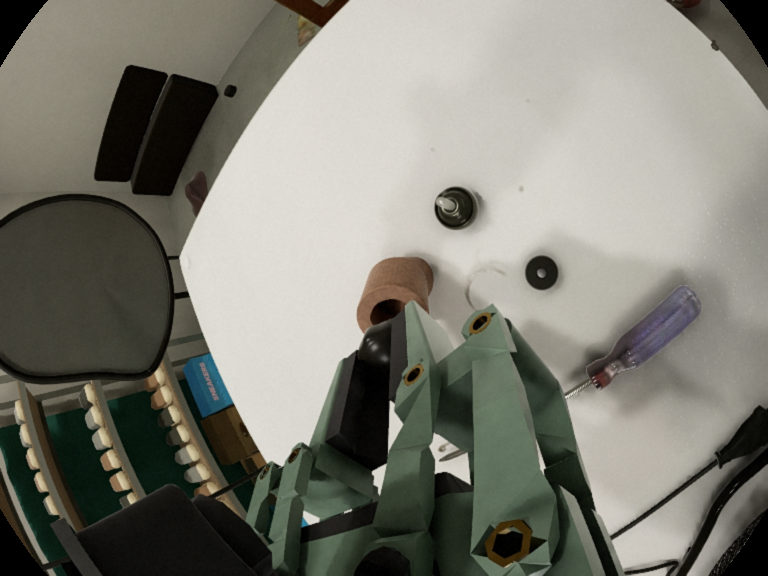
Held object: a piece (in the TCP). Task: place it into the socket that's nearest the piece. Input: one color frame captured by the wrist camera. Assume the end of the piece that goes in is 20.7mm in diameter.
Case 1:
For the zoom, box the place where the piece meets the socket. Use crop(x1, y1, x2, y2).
crop(340, 270, 480, 410)
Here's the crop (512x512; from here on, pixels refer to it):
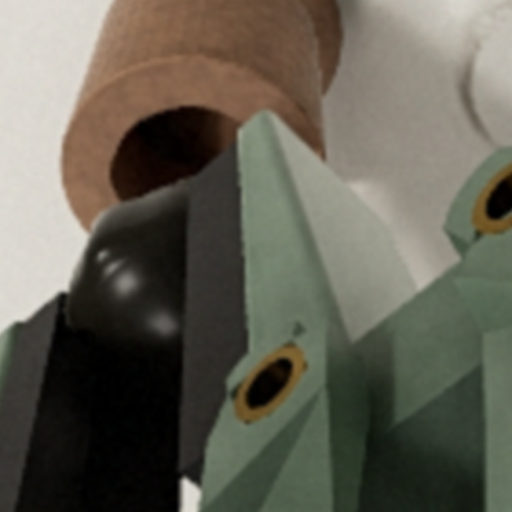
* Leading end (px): (191, 195)
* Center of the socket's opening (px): (192, 178)
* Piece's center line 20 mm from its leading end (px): (185, 266)
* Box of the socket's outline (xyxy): [109, 105, 275, 245]
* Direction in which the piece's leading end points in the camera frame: [0.07, -0.34, 0.94]
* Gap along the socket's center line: 4.1 mm
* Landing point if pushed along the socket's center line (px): (193, 179)
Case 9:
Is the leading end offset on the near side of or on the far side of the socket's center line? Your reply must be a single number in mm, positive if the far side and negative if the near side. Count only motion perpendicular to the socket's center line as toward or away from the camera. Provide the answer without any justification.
+0.1
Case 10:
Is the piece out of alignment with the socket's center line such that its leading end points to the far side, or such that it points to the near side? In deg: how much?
Far side, 7°
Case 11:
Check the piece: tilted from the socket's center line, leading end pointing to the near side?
No
